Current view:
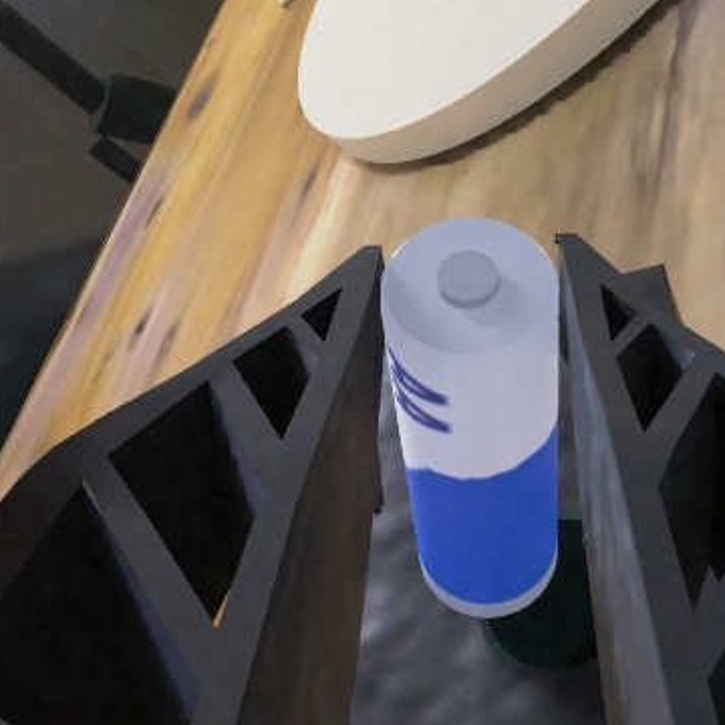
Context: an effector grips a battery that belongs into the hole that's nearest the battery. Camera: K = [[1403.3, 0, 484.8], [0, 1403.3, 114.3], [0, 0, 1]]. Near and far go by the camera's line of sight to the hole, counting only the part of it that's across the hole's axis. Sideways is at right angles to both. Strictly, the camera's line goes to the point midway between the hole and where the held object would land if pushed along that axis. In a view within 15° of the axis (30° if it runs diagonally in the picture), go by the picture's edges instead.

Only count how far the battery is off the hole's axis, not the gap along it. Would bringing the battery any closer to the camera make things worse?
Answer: No

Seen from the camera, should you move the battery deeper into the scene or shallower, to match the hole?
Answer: Shallower

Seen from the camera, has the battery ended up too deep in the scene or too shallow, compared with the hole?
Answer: Too deep

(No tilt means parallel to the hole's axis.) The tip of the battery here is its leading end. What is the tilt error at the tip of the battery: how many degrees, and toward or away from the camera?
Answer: 8° away from the camera

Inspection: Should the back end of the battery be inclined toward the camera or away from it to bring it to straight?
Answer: The back end should be inclined 8° away from the camera.

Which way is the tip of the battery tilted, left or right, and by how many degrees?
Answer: Left, 12 degrees

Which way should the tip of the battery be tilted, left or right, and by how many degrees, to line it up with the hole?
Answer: Right, 12 degrees

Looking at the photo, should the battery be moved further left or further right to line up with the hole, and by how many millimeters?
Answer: Further right, 4 mm
